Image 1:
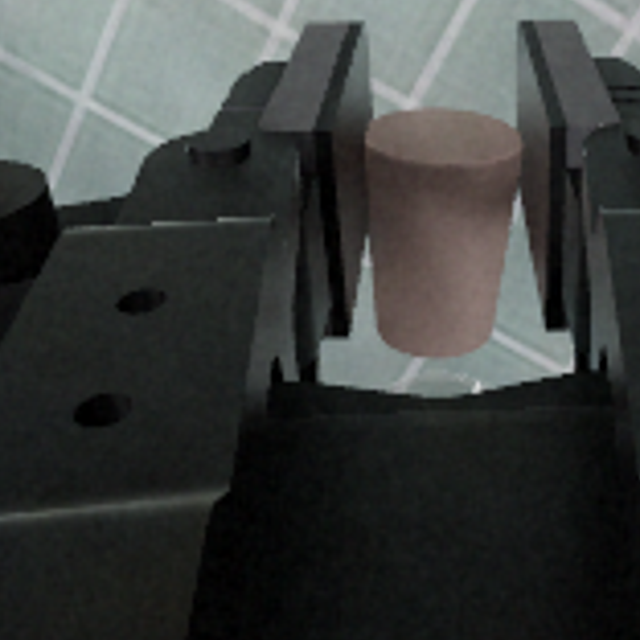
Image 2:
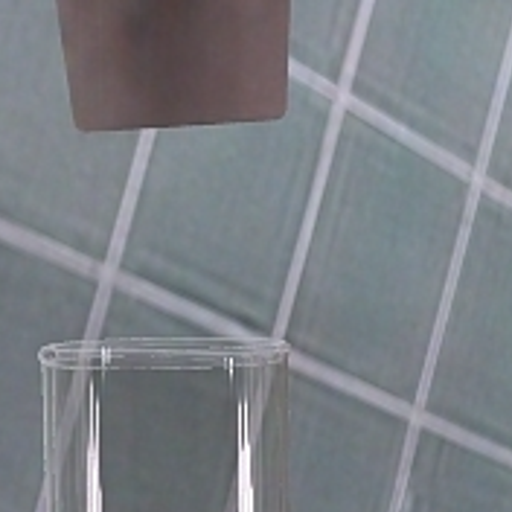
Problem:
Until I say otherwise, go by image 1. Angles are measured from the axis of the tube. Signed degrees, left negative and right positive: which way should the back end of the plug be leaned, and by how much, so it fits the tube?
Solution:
+5°
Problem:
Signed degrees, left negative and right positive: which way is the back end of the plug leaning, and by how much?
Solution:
-5°
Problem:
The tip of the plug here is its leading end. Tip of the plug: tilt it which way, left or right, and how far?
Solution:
5° to the left
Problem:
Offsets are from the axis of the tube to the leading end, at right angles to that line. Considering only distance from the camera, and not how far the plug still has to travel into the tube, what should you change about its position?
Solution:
Move it farther from the camera
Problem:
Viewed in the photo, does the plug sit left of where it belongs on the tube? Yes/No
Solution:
Yes
